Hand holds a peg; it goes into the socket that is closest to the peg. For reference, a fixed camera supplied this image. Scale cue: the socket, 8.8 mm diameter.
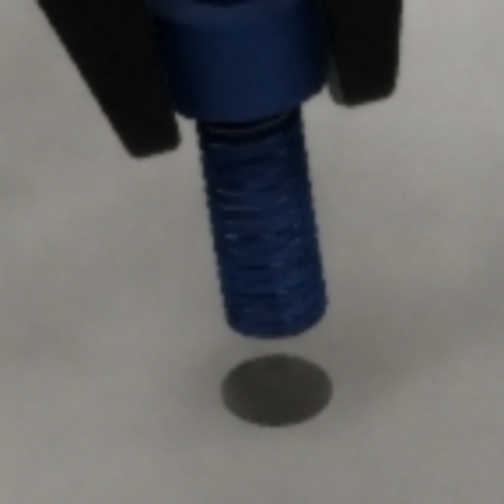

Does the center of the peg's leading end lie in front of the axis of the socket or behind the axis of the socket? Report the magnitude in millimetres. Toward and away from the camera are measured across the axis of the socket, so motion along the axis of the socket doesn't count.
in front, 1.8 mm

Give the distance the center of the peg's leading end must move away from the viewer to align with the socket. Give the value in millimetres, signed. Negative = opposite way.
1.8

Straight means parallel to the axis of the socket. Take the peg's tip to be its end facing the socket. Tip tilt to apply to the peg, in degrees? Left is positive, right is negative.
+6°

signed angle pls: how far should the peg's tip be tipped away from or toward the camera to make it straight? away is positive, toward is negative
+4°

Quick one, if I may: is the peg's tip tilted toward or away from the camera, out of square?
Toward

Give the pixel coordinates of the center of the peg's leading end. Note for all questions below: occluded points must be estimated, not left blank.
(277, 314)

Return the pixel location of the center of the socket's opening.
(276, 388)

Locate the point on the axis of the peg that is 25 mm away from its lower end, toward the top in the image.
(235, 30)

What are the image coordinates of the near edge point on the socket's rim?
(277, 425)

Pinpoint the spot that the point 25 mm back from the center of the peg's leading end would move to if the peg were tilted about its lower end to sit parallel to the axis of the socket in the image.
(269, 41)

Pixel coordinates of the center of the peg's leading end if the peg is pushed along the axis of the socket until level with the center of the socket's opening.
(279, 403)

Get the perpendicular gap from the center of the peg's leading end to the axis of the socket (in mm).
1.8 mm
